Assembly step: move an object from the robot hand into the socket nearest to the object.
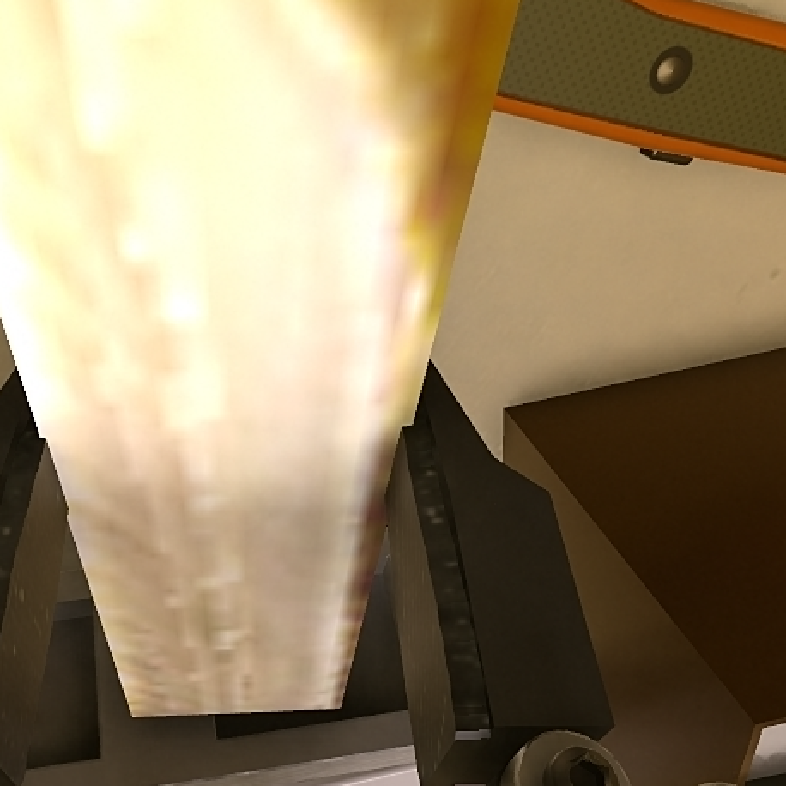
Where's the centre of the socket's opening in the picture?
(307, 642)

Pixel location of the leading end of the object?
(234, 639)

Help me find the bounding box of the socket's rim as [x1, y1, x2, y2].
[196, 555, 427, 740]

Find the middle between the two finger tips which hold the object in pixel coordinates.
(227, 336)

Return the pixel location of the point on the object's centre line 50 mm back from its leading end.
(230, 522)

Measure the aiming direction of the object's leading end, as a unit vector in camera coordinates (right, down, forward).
[0.00, 0.61, 0.79]

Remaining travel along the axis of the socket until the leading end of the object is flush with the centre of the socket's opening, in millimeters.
3.8 mm

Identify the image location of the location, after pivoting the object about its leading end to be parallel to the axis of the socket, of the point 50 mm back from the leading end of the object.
(226, 555)

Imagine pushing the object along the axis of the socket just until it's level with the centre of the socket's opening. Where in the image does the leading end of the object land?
(234, 644)

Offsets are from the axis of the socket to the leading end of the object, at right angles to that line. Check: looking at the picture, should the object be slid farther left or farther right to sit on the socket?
Farther right

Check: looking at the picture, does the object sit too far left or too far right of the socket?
Too far left

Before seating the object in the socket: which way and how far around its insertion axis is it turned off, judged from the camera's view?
clockwise 6°

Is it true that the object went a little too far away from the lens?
No

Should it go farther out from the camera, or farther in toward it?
Farther out from the camera, 1.4 mm.

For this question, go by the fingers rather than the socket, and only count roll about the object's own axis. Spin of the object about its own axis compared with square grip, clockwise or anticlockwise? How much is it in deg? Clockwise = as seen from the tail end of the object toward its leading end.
Anticlockwise, 2 degrees

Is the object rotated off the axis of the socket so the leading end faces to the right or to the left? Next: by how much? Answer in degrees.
0 degrees

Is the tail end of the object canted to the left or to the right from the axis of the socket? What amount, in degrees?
0 degrees

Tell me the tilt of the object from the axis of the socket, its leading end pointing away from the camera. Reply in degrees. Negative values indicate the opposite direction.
-8

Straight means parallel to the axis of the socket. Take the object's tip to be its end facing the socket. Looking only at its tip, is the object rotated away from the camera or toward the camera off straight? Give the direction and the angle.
Toward the camera, 8°
